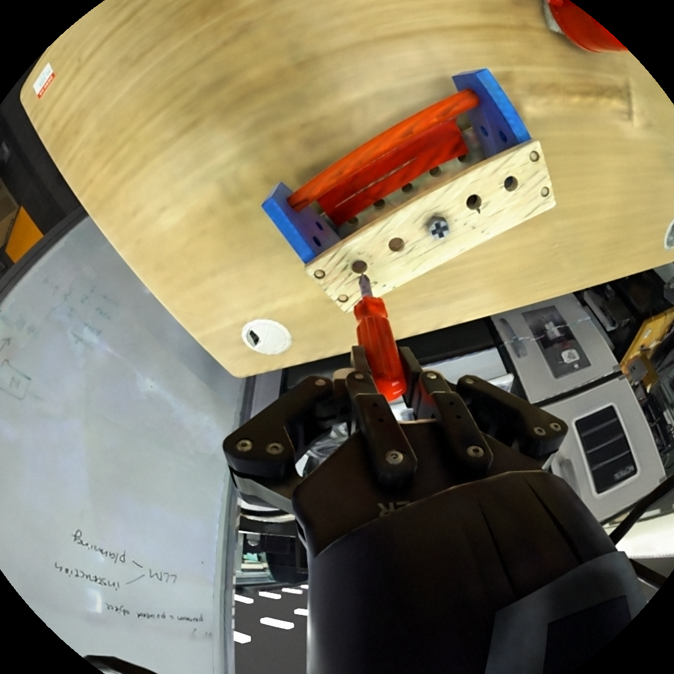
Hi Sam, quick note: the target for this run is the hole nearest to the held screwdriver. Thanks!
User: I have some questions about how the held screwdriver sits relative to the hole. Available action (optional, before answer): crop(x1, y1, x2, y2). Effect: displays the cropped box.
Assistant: crop(310, 230, 410, 330)
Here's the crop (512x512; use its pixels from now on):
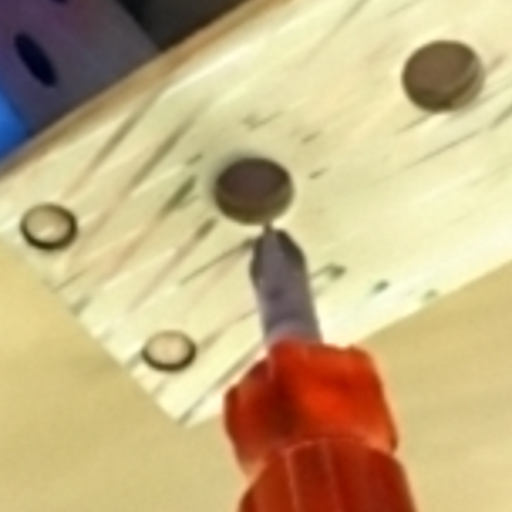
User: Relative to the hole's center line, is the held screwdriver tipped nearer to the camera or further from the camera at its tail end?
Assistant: Nearer
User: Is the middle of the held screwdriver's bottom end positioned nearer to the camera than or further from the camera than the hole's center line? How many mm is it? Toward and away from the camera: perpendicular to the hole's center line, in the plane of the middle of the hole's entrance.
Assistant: 3 mm further
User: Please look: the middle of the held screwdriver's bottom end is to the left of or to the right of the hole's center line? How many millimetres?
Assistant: 2 mm right
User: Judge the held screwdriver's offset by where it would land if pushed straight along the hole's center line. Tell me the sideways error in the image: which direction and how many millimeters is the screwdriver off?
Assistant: Right, 2 mm
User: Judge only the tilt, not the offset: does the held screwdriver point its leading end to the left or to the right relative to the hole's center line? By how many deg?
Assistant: 2° left
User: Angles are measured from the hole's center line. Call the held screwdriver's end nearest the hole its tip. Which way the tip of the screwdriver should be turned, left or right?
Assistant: It should be turned to the right.
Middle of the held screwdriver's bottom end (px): [271, 234]
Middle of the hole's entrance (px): [254, 192]
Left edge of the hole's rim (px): [214, 197]
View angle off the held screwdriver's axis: 28°
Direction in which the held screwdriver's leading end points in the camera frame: [-0.02, -0.64, 0.77]
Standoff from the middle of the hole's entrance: 9 mm
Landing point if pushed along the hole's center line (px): [267, 205]
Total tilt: 7°
